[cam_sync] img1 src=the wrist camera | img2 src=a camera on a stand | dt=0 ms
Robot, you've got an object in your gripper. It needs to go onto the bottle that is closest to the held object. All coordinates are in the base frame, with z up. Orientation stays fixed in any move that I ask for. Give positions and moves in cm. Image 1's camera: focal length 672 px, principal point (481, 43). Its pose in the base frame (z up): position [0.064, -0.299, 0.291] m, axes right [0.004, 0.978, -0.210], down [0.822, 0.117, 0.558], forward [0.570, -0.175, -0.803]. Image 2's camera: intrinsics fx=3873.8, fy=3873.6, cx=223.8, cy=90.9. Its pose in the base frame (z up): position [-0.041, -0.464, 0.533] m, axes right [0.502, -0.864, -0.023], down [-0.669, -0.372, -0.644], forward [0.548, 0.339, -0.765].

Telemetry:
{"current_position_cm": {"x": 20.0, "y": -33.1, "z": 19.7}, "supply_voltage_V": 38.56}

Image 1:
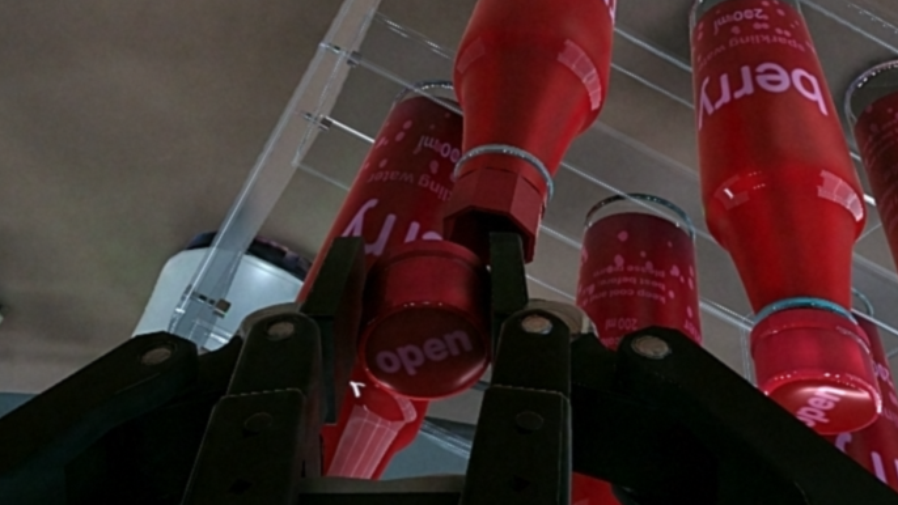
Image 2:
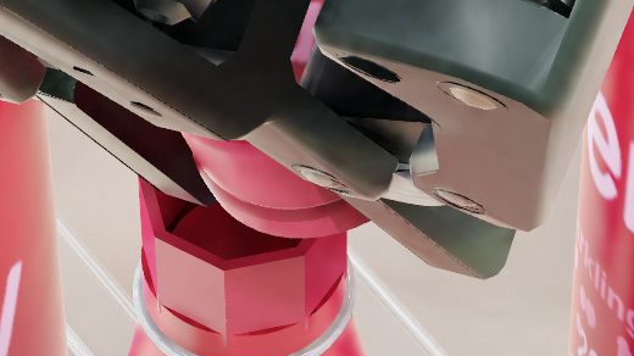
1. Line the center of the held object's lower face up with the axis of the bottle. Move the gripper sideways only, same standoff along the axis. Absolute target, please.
{"x": 19.9, "y": -32.1, "z": 19.7}
